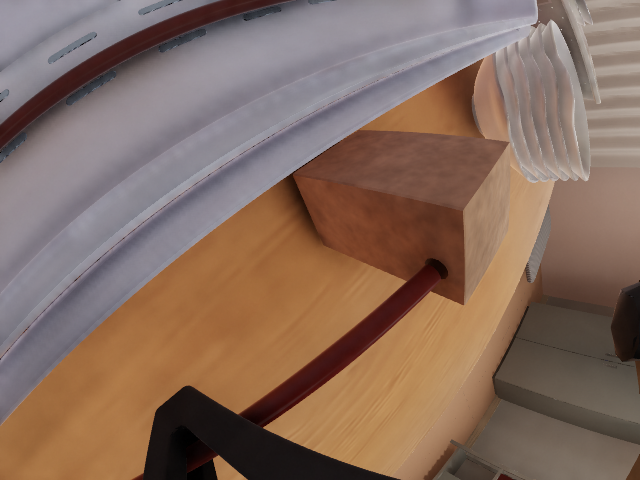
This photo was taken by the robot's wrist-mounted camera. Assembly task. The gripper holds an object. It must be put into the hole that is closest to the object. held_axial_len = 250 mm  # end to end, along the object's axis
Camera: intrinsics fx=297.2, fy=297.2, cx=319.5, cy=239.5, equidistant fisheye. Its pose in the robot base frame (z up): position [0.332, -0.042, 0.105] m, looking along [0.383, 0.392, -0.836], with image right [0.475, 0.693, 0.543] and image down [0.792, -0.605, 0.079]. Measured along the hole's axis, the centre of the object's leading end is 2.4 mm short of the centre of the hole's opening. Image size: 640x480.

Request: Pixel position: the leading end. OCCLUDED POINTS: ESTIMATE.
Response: x=432, y=273
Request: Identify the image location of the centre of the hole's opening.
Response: x=436, y=268
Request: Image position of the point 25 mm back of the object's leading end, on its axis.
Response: x=366, y=333
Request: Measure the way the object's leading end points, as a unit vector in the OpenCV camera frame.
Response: [0.78, -0.56, 0.27]
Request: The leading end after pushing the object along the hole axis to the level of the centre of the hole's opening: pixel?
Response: x=436, y=268
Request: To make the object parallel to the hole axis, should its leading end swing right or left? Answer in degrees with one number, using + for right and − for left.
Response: -8
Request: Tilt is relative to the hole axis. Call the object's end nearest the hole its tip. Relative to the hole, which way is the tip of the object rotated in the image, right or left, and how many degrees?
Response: Right, 8 degrees
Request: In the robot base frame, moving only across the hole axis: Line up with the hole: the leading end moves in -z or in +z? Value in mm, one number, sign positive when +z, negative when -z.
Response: -0.2
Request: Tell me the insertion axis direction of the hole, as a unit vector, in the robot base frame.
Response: [0.00, 1.00, 0.00]
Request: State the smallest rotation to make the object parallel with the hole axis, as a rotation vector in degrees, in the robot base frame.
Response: [-9, 0, 2]
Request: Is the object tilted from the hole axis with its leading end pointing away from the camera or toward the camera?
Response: Toward
